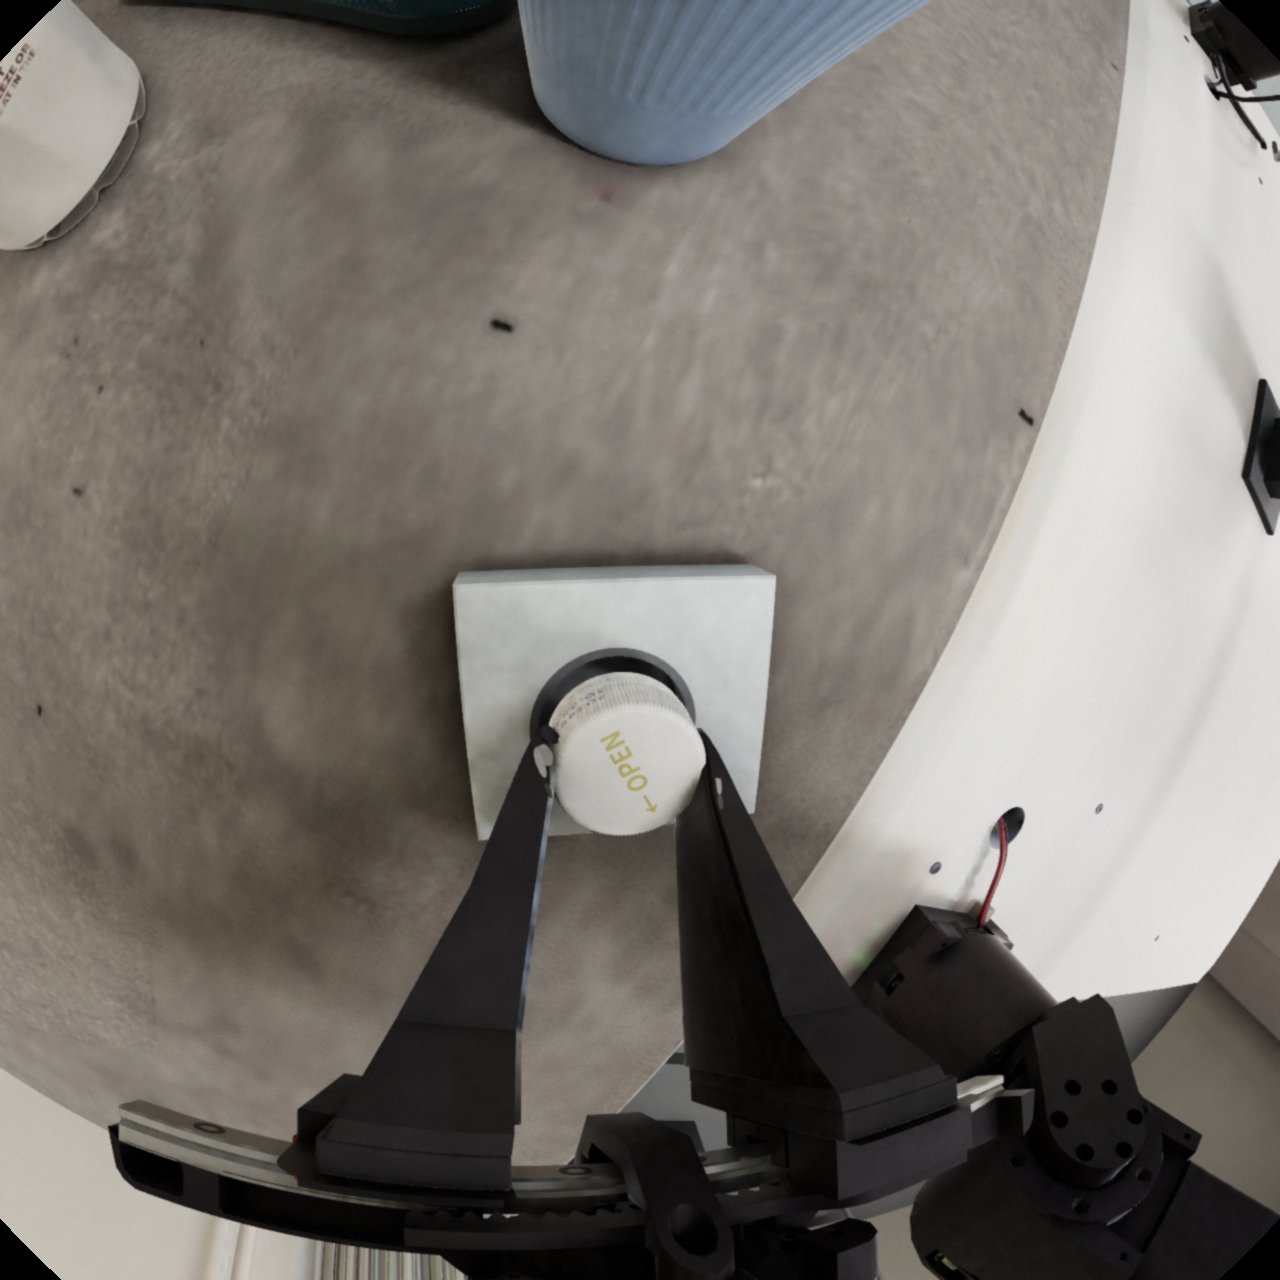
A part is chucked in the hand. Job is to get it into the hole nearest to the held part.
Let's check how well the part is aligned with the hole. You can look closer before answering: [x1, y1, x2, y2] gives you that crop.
[470, 550, 770, 850]
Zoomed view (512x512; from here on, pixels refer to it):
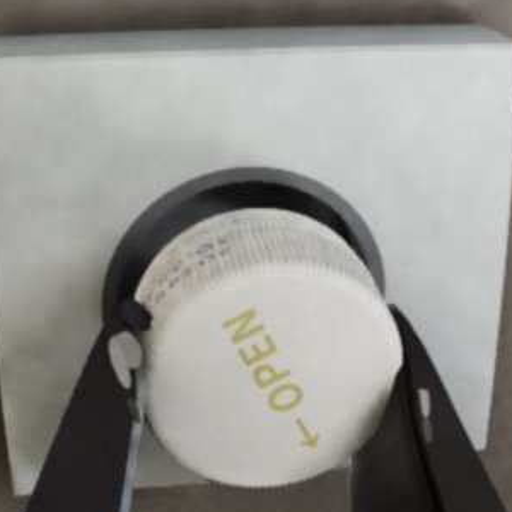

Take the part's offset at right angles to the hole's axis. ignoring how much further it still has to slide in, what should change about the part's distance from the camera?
make it farther

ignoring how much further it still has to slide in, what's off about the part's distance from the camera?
it's too close

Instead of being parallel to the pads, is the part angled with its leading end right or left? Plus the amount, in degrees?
1° right

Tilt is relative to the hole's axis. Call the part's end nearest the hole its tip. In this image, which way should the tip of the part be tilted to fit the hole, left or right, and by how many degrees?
Left, 2 degrees

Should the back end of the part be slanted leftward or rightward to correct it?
It should be slanted rightward.

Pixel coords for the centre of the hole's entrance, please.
[246, 304]

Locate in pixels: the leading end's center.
[252, 320]

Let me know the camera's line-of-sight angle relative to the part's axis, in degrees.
30

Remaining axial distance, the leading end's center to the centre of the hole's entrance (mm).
11.6 mm

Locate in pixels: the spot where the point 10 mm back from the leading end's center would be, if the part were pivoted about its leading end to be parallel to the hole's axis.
[268, 358]

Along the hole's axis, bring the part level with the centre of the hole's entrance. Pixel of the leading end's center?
[237, 282]
